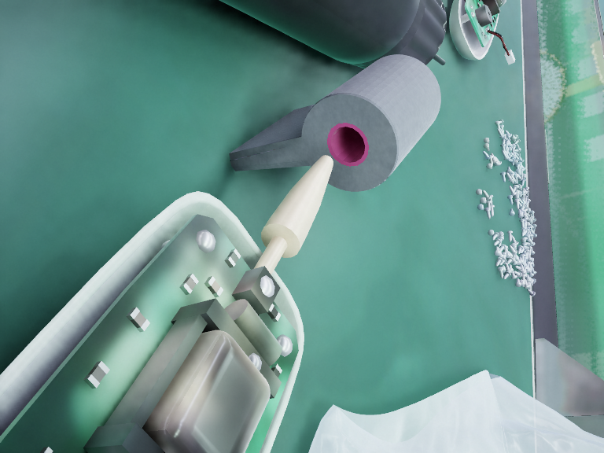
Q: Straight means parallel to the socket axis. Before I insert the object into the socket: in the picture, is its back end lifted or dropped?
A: Dropped
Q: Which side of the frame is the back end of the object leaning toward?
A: Right
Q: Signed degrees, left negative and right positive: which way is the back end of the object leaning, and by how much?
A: +6°
